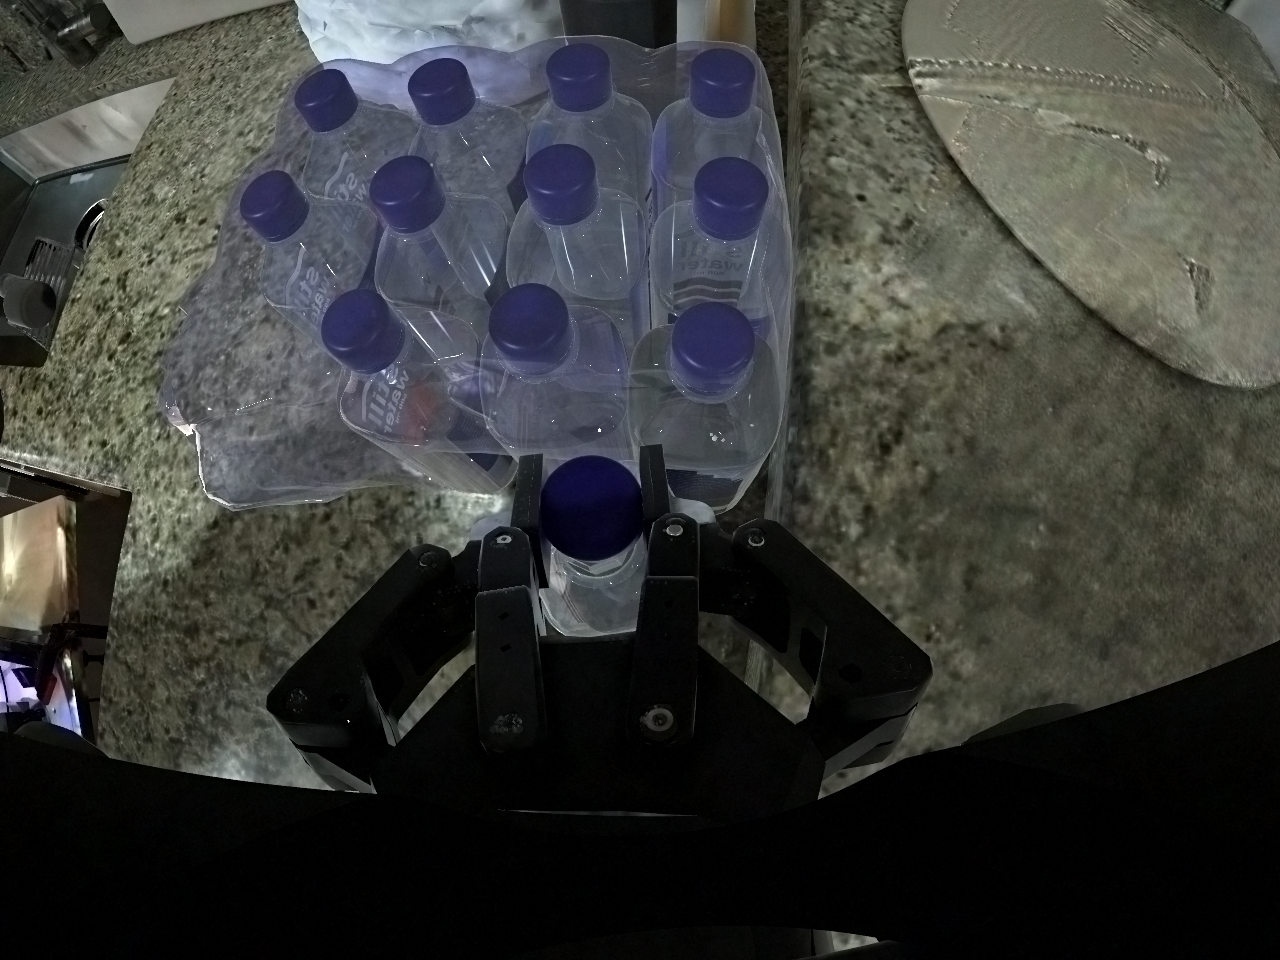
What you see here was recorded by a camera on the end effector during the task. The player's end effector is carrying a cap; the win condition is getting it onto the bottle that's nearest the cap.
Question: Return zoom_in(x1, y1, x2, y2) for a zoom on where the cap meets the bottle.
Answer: zoom_in(510, 430, 700, 620)
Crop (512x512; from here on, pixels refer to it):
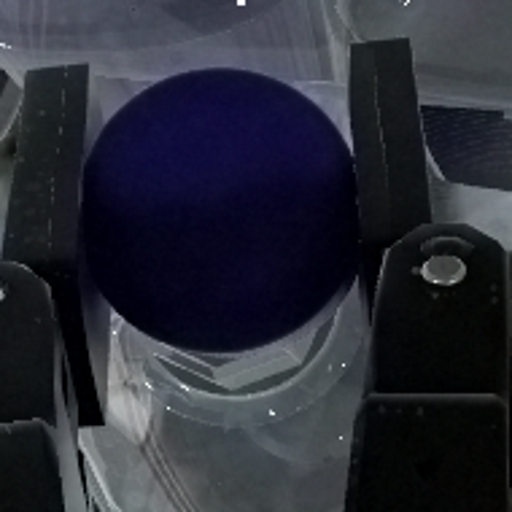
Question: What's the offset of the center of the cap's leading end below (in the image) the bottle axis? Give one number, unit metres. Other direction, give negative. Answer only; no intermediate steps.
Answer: -0.005
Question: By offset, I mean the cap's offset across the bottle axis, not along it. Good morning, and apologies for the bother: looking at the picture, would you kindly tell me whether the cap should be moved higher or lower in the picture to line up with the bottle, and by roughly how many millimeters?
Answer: Lower, by 5 mm
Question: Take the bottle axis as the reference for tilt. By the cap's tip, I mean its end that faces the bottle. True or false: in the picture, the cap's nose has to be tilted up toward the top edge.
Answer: False
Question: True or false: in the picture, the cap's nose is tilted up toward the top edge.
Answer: True
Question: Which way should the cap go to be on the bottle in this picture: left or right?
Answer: left
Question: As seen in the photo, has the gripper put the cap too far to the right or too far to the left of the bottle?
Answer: It has put it too far to the right.
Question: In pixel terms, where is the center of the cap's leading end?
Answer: (234, 225)
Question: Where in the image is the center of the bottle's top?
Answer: (220, 274)
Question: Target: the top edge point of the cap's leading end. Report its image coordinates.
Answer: (235, 95)
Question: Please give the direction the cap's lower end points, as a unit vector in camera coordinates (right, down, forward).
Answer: [0.03, 0.15, 0.99]
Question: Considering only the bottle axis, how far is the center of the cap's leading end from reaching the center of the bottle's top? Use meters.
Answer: Hard to tell from nearly end-on: roughly 0.000 to 0.018 m. A side view would settle it.
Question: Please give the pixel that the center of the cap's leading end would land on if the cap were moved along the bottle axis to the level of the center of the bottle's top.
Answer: (238, 231)
